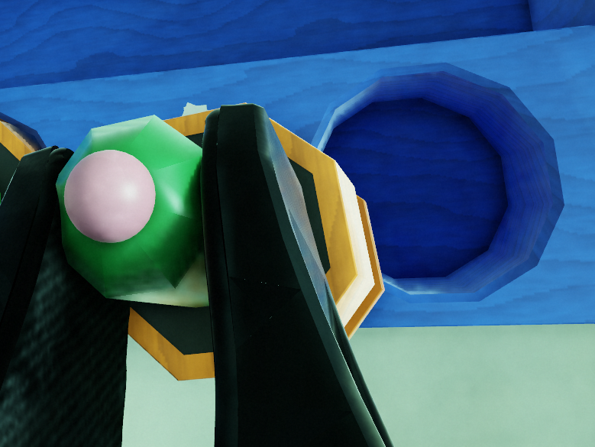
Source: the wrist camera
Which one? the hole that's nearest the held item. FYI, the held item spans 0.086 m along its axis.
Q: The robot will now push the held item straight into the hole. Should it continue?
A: No. Swing the held item's tail end 8° right and 8° down in the image, pivoting on its leading end. Move the held item 30.7 mm right and 15.7 mm up in the image. Then push it straight in.
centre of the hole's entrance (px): (428, 180)
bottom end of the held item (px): (272, 260)
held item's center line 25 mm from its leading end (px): (240, 247)
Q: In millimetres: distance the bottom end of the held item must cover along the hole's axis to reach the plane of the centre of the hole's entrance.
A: Can't tell exactly from nearly end-on: probably 0 to 16 mm. A look from the side would settle it.
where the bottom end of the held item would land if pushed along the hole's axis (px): (274, 258)
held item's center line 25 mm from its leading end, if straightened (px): (262, 268)
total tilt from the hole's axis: 11°
